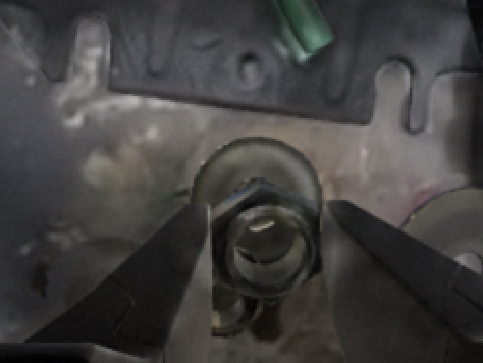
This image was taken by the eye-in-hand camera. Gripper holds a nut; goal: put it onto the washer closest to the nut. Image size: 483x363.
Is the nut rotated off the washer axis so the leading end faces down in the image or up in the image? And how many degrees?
7 deg up
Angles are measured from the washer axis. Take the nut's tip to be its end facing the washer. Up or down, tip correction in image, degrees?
Down 7°
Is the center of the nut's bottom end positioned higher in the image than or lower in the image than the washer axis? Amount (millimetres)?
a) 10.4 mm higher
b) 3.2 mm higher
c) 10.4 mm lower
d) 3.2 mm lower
d
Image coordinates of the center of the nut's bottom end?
(263, 235)
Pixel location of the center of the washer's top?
(257, 204)
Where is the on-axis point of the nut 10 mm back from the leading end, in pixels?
(268, 255)
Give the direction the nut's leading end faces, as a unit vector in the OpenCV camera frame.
[-0.08, -0.26, 0.96]
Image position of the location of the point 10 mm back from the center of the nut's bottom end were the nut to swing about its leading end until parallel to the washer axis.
(273, 248)
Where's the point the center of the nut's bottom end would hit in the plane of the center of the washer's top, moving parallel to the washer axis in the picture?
(251, 219)
